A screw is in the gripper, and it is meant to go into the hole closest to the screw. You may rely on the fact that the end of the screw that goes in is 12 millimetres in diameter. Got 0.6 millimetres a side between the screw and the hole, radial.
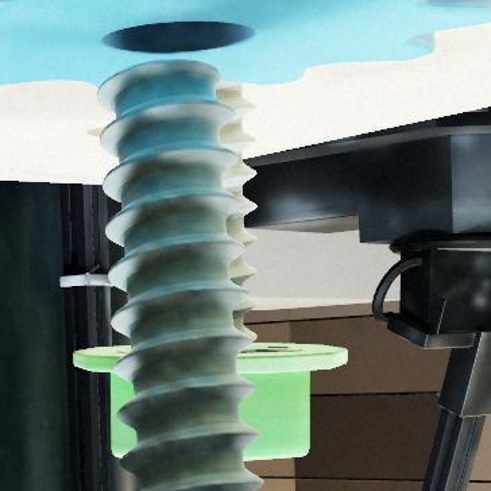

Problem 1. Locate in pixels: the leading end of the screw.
(158, 77)

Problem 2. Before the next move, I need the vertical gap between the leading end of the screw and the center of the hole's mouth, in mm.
3.3 mm

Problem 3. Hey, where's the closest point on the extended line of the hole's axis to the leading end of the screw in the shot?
(179, 77)

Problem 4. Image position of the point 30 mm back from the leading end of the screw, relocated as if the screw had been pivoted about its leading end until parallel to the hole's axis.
(169, 424)

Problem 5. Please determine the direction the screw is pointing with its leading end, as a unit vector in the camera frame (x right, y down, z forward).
[-0.06, -0.99, 0.16]

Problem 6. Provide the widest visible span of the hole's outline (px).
154 px

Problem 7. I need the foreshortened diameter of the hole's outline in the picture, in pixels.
32 px

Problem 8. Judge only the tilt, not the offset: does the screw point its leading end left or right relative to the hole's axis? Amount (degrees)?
Left, 2.0°

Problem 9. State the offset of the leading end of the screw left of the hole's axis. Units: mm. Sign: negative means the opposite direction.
1.8

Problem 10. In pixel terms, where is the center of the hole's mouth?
(178, 38)

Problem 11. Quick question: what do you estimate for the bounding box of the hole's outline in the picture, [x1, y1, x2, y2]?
[101, 21, 255, 54]

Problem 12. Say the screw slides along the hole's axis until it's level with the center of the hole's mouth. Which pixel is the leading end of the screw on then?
(156, 38)

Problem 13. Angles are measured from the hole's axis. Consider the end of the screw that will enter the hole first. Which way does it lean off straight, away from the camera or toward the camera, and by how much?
Away from the camera, 11.3°

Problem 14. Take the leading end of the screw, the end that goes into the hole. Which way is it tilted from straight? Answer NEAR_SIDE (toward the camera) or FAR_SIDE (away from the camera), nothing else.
FAR_SIDE

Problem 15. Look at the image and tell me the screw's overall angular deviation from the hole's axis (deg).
11.5°
